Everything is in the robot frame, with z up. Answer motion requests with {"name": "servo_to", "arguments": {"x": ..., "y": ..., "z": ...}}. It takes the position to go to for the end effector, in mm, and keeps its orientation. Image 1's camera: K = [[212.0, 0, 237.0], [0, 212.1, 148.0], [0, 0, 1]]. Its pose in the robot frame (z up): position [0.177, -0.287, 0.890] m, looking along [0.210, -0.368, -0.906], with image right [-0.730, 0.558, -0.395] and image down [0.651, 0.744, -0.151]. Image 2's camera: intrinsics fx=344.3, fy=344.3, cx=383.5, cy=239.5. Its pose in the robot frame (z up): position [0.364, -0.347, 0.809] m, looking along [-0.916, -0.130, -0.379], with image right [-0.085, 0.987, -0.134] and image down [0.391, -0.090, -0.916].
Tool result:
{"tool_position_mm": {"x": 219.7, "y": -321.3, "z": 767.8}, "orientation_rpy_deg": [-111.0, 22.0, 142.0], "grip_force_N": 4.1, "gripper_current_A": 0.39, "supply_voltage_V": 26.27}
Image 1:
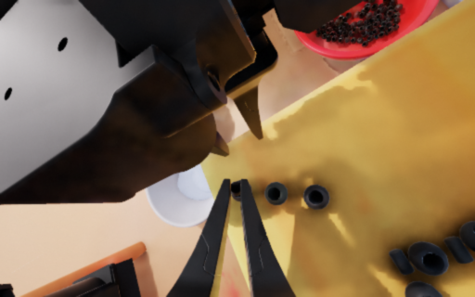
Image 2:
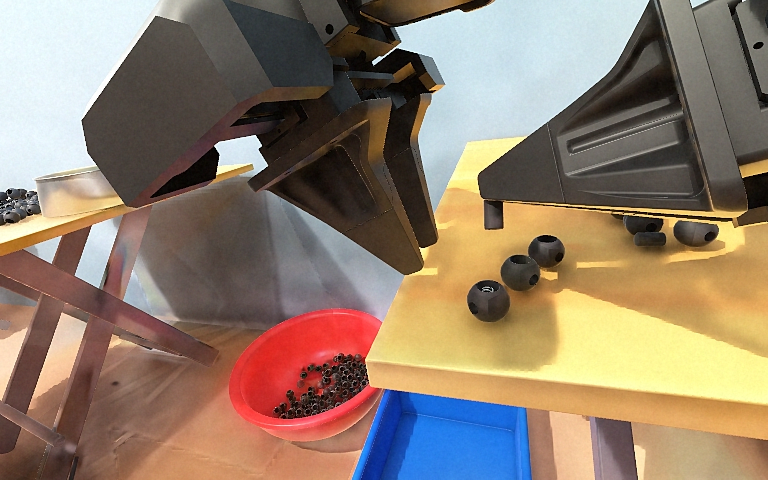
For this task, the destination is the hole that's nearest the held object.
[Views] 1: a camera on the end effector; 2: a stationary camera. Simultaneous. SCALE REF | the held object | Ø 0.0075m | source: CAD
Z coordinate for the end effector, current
767.8 mm

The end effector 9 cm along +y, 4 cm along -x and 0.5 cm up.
{"name": "servo_to", "arguments": {"x": 179.7, "y": -231.3, "z": 772.8}}

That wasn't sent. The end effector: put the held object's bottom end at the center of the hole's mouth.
{"name": "servo_to", "arguments": {"x": 227.2, "y": -325.5, "z": 745.3}}
